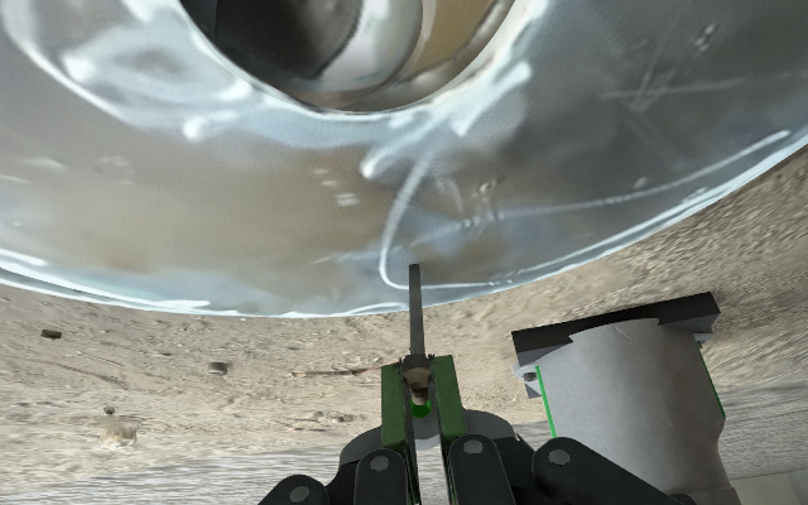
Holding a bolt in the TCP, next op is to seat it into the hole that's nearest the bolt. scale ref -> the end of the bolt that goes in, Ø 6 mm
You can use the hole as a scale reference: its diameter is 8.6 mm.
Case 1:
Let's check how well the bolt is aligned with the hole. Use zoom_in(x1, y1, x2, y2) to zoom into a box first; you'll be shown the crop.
zoom_in(370, 340, 500, 470)
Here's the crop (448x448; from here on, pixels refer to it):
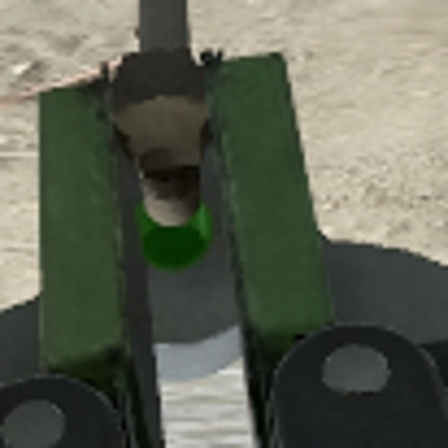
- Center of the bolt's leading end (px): (172, 199)
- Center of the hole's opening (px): (172, 228)
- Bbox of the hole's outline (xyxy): [135, 191, 208, 266]
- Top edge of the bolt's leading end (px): (172, 172)
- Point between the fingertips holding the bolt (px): (169, 161)
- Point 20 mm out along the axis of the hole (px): (169, 187)
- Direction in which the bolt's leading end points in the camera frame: [0.07, 0.62, 0.78]

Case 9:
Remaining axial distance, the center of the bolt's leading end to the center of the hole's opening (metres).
Hard to tell when looking along the axis: probably 0.014 to 0.036 m. A look from the side would settle it.
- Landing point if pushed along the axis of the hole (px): (176, 248)

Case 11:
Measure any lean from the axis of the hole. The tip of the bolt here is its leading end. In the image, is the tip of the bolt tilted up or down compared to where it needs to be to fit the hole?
down

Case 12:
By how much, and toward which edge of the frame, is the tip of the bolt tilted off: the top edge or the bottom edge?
8° toward the bottom edge

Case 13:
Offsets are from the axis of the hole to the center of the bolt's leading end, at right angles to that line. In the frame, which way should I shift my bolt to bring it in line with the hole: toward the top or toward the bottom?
top
